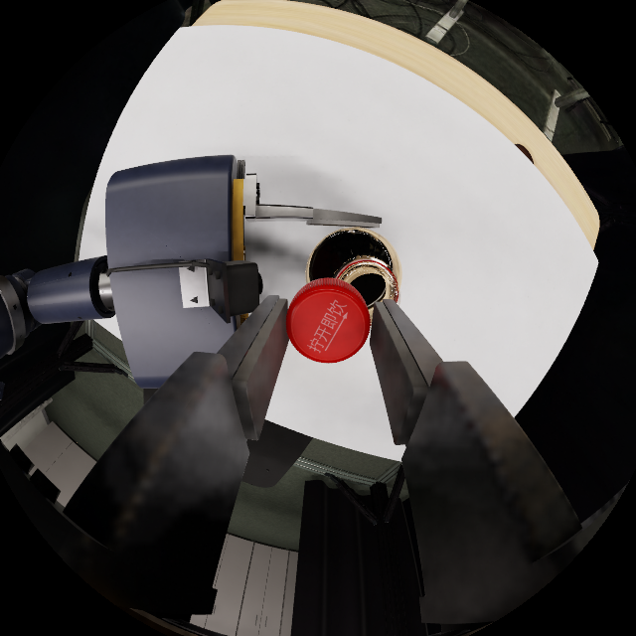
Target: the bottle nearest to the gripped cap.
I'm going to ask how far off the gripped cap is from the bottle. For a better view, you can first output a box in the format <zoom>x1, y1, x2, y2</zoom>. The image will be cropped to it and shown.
<zoom>180, 160, 450, 430</zoom>
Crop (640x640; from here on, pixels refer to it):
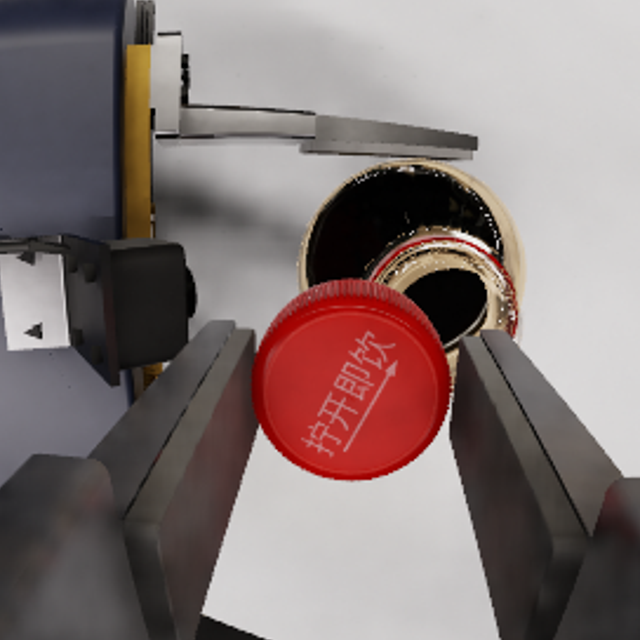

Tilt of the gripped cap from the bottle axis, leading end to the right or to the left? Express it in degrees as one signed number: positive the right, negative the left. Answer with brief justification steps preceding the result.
Leading end at (351, 368)
10 mm back along its center line: (350, 391)
If it were straight, that would be at (351, 390)
The difference has a component of 0.7 px to the left
At about 6.81 px/mm, that's 0.7 / 6.81 = 0.1 mm
Its tail end leans asin(0.1 / 10) = 1° that way, so its leading end points to the right
Answer: 1

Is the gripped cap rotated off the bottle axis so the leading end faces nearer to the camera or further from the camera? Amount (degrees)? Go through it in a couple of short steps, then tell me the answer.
Leading end at (351, 368)
10 mm back along its center line: (350, 391)
If it were straight, that would be at (351, 390)
The difference has a component of 0.0 px further from the camera
At about 6.44 px/mm, that's 0.0 / 6.44 = 0.0 mm
Its tail end leans asin(0.0 / 10) = 0° that way
Answer: 0°

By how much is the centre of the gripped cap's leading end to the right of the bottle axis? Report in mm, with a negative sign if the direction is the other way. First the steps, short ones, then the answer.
Leading end at (351, 368), bottle at (452, 332)
Gap along the axis ≈ 4.8 mm
Pushed straight on, it lands at (351, 359)
Its miss has a component of 105.3 px to the left
Scale that way ≈ 5.89 px/mm
Offset = 105.3 / 5.89 = 17.9 mm
Answer: -17.9
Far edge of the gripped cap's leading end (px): (378, 446)
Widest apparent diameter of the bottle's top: 146 px
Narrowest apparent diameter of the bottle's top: 139 px
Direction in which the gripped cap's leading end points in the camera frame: [0.04, -0.33, 0.94]
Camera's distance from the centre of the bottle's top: 9.8 cm
